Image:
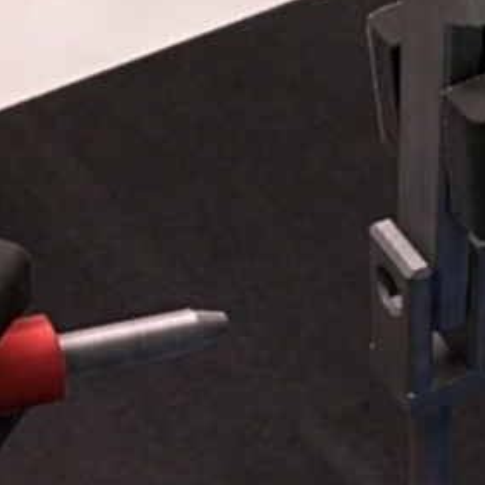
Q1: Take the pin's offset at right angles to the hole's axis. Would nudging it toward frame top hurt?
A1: Yes
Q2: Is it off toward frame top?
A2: Yes
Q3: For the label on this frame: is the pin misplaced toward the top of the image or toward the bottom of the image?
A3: Top
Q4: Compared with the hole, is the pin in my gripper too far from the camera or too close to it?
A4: It's too close to the camera.
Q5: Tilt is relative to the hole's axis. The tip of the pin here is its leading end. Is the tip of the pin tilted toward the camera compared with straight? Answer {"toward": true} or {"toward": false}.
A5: {"toward": false}
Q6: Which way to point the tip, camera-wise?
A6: Toward the camera.
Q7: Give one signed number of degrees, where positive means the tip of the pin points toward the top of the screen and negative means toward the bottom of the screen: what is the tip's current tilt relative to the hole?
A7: -6.9
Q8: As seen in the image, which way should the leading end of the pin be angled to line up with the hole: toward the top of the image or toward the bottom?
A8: top
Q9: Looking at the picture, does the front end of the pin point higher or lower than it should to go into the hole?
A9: lower
